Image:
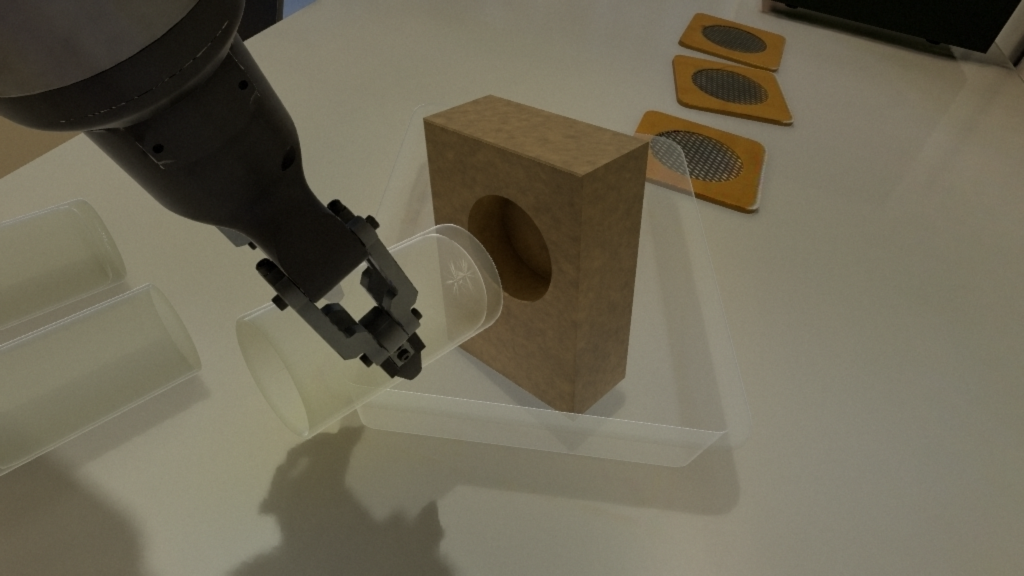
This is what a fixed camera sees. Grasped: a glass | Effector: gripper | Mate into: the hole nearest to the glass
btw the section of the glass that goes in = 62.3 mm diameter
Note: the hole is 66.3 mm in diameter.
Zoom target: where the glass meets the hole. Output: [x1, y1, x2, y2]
[210, 130, 630, 550]
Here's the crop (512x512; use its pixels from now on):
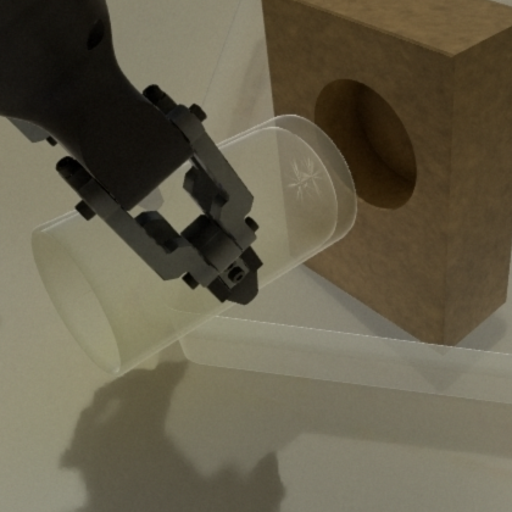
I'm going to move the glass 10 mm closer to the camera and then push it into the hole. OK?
Yes. It's already straight, so go ahead.
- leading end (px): (313, 175)
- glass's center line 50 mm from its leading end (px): (224, 223)
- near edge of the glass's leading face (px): (346, 157)
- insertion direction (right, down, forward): [0.70, -0.43, 0.58]
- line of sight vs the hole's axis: 53°
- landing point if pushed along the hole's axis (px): (351, 153)
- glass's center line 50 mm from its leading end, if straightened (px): (225, 224)
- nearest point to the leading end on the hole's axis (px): (323, 168)
